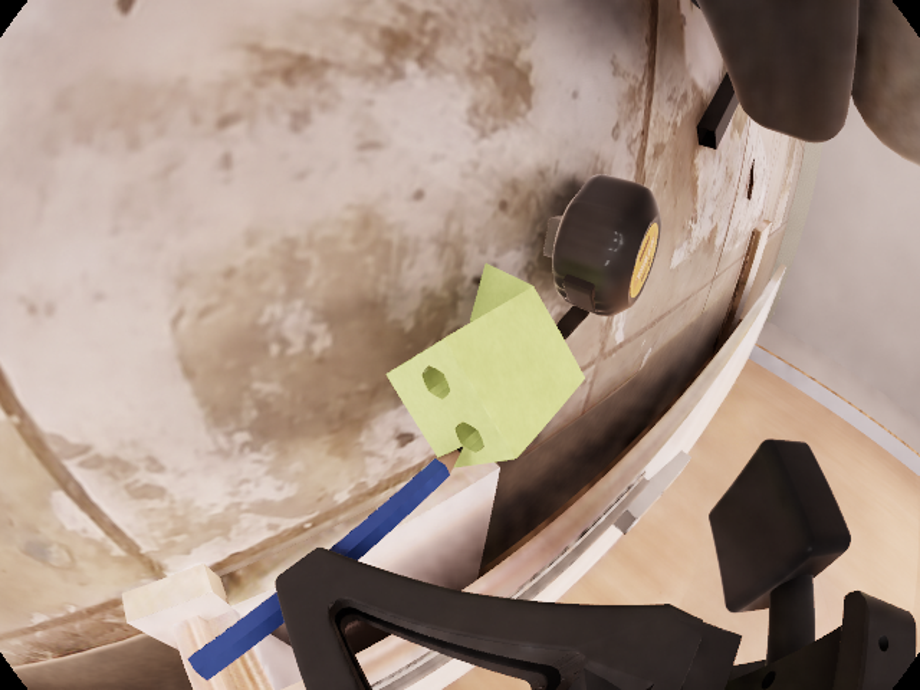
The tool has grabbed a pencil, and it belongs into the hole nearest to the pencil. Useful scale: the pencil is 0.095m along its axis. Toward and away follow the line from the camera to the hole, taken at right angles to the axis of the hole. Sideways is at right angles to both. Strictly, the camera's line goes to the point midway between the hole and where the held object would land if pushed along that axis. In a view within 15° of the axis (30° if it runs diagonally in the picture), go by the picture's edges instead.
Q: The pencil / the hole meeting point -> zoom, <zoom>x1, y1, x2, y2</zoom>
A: <zoom>380, 390, 530, 540</zoom>
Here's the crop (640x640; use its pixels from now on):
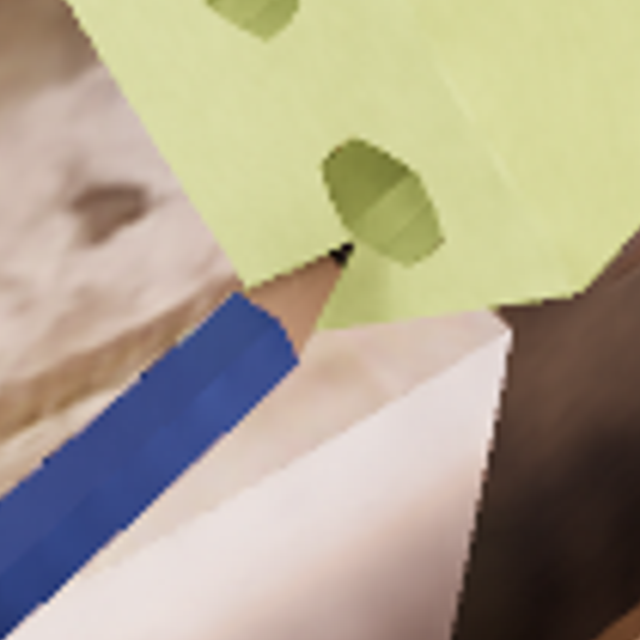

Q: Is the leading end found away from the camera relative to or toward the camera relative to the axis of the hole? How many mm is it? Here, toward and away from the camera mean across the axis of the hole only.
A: away, 2.7 mm

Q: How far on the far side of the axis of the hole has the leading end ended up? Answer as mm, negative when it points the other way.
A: 2.7

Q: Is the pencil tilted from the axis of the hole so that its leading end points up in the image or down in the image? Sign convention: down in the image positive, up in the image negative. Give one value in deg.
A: -2

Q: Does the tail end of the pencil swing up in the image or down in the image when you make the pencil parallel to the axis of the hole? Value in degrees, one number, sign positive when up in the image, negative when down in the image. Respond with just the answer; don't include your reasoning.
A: 2

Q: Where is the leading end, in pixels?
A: [355, 242]

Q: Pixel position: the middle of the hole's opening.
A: [380, 203]

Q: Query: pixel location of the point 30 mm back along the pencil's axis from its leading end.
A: [60, 514]

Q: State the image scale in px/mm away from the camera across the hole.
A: 8.2

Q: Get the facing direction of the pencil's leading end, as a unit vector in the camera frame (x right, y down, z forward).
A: [0.60, -0.41, 0.68]

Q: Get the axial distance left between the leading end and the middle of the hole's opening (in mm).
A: 2.0 mm

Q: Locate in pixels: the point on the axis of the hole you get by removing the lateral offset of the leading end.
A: [363, 218]

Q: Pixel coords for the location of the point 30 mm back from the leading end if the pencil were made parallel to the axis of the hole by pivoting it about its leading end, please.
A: [51, 505]

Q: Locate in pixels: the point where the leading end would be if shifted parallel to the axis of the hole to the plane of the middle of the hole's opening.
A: [372, 226]

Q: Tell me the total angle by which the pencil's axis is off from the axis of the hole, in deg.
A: 2°
